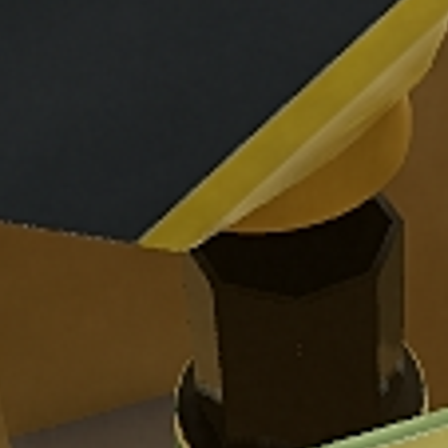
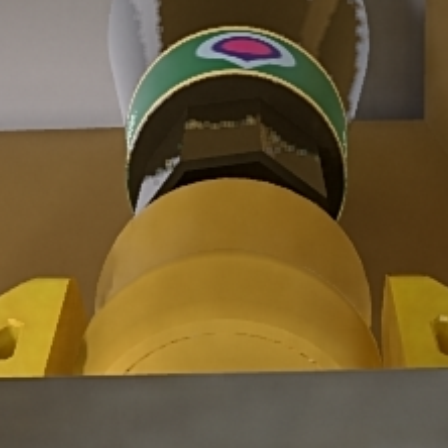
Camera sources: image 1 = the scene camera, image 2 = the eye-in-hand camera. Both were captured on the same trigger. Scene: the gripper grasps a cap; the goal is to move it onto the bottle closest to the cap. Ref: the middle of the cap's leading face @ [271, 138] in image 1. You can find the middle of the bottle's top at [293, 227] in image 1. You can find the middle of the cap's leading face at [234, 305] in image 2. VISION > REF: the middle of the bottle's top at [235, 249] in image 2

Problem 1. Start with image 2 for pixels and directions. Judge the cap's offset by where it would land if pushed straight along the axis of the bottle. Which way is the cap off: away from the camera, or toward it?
away

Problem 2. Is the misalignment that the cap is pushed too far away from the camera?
Yes

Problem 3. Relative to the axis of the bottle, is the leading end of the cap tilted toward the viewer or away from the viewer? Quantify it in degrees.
toward, 3 degrees

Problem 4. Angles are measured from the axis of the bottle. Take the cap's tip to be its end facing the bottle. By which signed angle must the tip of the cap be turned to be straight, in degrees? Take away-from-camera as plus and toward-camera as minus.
+3°
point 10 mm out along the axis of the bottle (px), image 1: [290, 166]
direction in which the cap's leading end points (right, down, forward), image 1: [0.01, 0.78, 0.62]
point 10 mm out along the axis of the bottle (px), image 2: [235, 275]
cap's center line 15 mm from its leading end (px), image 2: [231, 361]
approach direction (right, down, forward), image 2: [-0.07, -0.42, 0.90]
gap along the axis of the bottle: 15 mm
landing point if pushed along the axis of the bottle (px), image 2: [235, 263]
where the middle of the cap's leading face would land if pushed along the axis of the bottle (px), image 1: [277, 230]
